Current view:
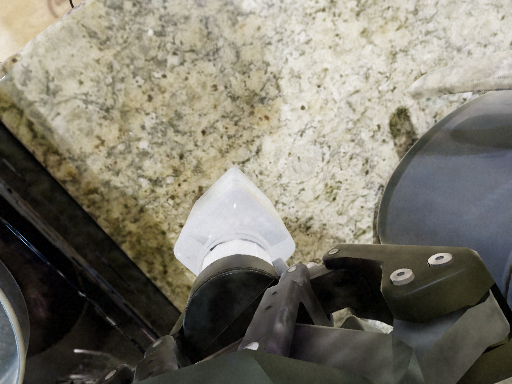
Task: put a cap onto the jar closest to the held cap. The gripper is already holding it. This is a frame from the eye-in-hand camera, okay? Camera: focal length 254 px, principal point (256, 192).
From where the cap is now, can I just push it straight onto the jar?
Not yet. Tilt the cap's back end 6.0 deg farther from the camera, pivoting on its leading end. Then guide it straight on.
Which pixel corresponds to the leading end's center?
(239, 300)
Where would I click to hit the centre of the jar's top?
(238, 287)
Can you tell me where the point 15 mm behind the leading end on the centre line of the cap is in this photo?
(240, 317)
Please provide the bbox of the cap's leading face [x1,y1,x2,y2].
[189, 253, 286, 345]
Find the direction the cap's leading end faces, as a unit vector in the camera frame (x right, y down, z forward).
[-0.12, -0.13, 0.98]
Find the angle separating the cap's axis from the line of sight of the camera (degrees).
30.8
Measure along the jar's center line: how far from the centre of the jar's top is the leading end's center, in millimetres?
12.3 mm
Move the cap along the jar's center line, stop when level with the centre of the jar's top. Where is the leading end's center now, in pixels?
(238, 287)
